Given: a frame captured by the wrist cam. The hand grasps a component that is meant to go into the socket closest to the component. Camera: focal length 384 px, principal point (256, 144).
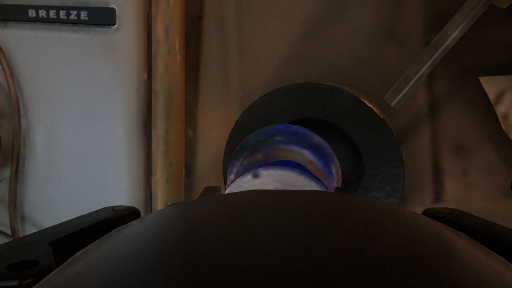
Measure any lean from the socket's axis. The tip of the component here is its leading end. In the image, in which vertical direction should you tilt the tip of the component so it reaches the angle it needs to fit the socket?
Down

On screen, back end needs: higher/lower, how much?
Higher, 6°

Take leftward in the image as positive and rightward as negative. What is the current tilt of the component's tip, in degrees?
13°

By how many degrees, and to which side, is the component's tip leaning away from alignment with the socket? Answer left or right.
13 degrees, left

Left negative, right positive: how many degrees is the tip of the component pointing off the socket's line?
-13°

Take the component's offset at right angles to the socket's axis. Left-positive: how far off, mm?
9.3 mm

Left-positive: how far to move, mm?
-9.3 mm
